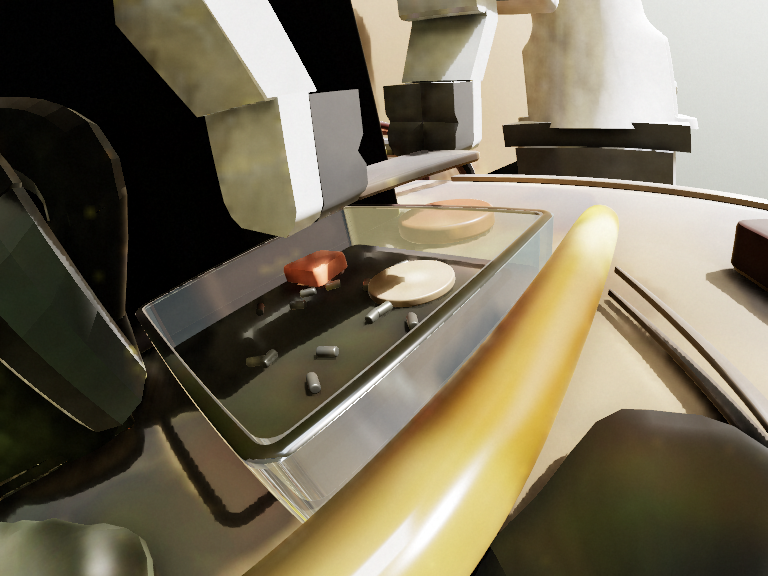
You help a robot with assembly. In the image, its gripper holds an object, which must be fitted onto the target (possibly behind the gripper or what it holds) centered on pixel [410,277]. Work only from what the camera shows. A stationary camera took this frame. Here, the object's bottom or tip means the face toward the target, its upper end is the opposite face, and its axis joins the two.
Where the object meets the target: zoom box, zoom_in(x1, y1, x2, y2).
zoom_in(190, 40, 510, 360)
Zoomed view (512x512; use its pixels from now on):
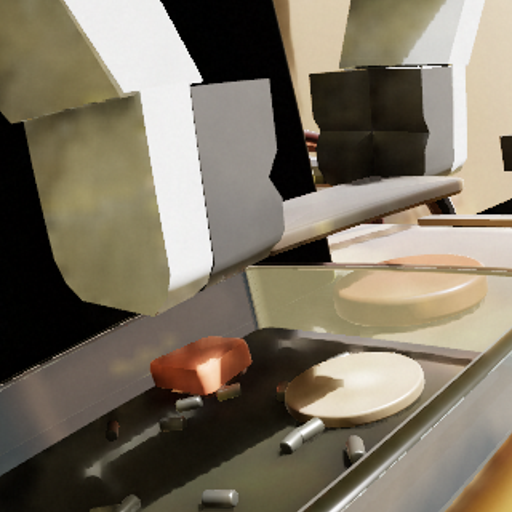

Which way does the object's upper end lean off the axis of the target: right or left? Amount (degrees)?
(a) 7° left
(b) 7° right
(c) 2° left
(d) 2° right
d

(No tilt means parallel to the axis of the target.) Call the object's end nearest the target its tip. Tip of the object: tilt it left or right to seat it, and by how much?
Right by 2°

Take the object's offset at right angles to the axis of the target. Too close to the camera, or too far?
Too close.

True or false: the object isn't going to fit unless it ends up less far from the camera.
False

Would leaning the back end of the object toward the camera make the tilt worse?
Yes

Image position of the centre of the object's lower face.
x=336, y=216

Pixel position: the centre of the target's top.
x=352, y=380

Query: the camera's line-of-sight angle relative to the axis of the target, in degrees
65

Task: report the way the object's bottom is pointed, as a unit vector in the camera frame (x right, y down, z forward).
[0.17, 0.87, 0.47]

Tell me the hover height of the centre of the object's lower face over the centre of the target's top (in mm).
24

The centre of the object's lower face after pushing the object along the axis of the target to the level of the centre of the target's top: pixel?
x=371, y=397
